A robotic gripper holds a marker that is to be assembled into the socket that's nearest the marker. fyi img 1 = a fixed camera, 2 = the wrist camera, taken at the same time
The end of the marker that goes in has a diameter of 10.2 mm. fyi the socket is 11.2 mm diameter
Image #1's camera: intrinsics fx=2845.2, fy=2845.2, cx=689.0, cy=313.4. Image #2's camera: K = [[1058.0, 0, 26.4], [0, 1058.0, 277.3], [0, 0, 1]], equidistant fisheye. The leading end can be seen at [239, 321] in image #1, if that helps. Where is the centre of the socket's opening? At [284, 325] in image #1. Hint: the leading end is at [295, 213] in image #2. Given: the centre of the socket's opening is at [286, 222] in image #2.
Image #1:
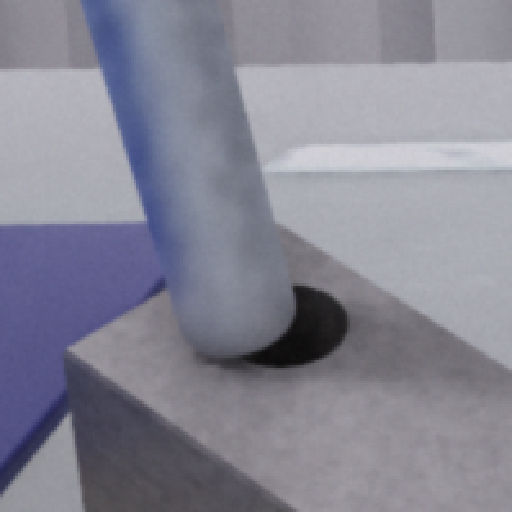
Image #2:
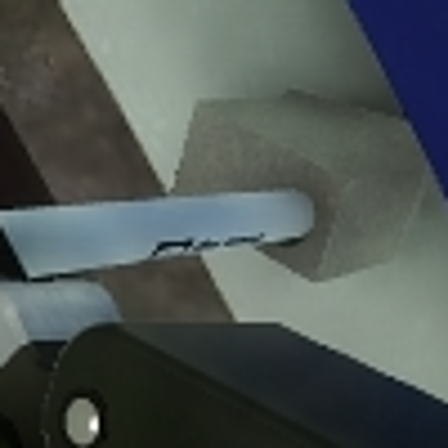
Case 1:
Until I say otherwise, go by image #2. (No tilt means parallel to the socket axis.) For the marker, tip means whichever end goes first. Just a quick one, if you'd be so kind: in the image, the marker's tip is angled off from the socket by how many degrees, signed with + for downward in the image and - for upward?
+2°
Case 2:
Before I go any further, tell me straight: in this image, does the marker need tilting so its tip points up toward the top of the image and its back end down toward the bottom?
Yes
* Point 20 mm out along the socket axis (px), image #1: [271, 141]
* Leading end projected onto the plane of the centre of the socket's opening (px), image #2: [298, 212]
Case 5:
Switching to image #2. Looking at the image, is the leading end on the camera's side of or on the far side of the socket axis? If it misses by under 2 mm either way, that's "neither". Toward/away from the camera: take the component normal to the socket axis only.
Camera's side
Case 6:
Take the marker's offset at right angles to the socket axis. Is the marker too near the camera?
Yes
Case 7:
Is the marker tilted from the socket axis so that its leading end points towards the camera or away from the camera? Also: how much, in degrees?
8° away
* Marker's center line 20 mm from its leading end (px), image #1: [188, 140]
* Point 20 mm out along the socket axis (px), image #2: [230, 233]
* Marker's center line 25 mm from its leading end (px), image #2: [237, 219]
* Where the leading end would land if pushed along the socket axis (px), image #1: [240, 332]
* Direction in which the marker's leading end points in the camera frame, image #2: [0.66, -0.10, 0.74]
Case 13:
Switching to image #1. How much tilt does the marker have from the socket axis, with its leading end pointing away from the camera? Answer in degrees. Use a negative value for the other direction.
0
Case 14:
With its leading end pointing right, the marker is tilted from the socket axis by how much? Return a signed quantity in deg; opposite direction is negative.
+8
